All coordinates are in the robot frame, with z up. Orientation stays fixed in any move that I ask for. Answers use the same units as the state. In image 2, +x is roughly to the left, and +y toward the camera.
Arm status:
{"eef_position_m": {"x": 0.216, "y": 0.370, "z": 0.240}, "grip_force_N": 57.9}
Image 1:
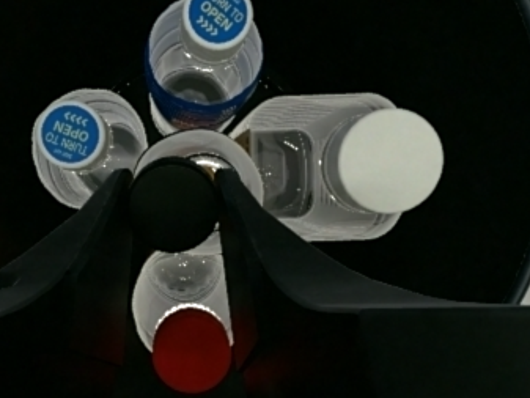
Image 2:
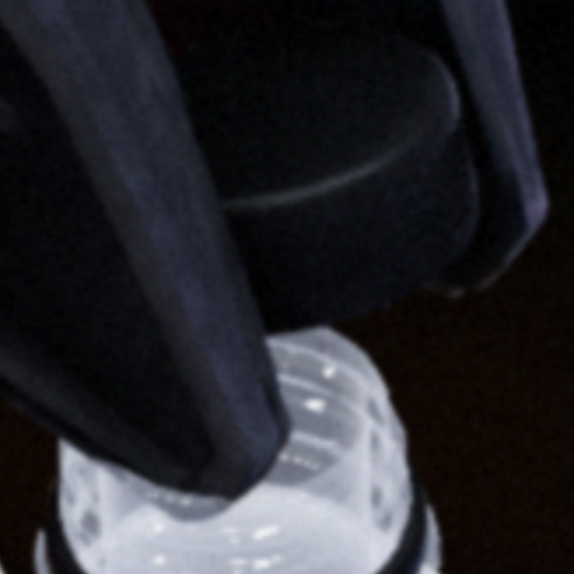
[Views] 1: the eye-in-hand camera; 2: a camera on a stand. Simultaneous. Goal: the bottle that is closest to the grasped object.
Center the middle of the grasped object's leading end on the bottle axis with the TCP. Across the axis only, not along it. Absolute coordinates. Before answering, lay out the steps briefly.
Now at {"x": 0.216, "y": 0.370, "z": 0.240}
Move by {"x": 0.005, "y": 0.010, "z": 0.000}
x: 0.216 + 0.005 = 0.221
y: 0.370 + 0.010 = 0.380
z: 0.240 + 0.000 = 0.240
Answer: {"x": 0.221, "y": 0.380, "z": 0.240}
